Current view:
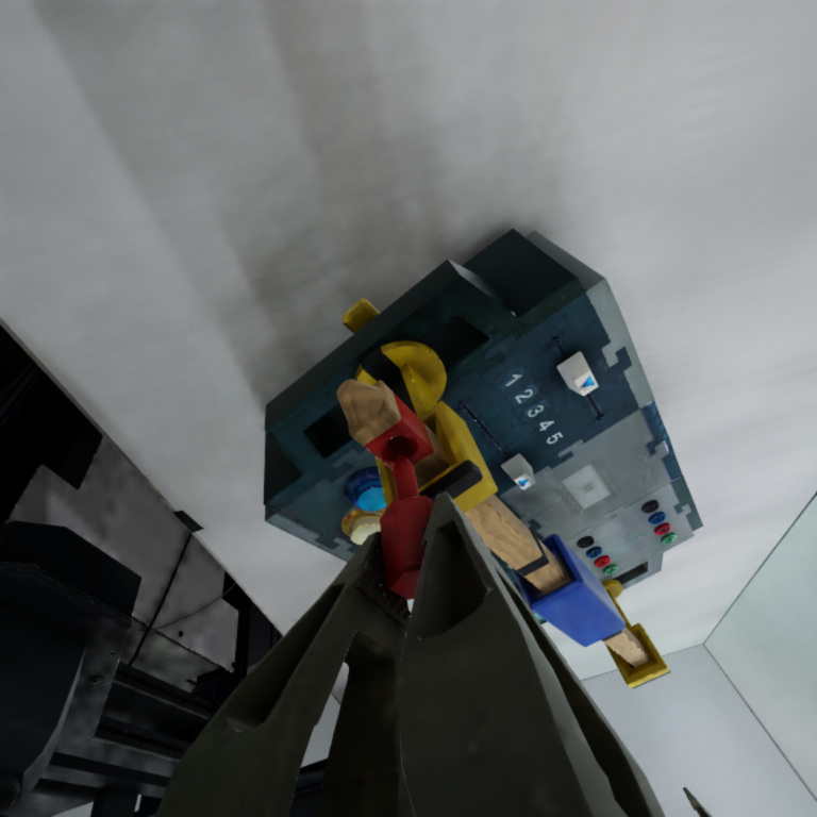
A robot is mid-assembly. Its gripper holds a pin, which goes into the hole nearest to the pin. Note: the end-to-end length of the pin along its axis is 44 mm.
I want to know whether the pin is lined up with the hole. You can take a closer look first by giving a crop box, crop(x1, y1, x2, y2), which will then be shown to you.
crop(350, 390, 490, 530)
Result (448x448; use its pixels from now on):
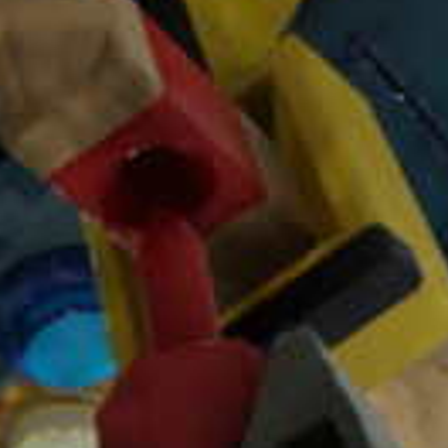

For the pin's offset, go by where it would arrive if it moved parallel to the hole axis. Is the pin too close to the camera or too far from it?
Too far

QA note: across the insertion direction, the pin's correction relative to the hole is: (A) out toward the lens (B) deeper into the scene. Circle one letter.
A

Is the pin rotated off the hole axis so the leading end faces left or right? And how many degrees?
right, 4.8 degrees

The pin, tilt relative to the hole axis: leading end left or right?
right
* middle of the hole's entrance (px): (158, 189)
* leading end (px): (164, 217)
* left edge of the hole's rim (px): (105, 204)
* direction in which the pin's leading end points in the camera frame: [-0.14, -0.65, 0.74]
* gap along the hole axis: 2.2 mm
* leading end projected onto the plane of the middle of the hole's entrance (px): (159, 203)
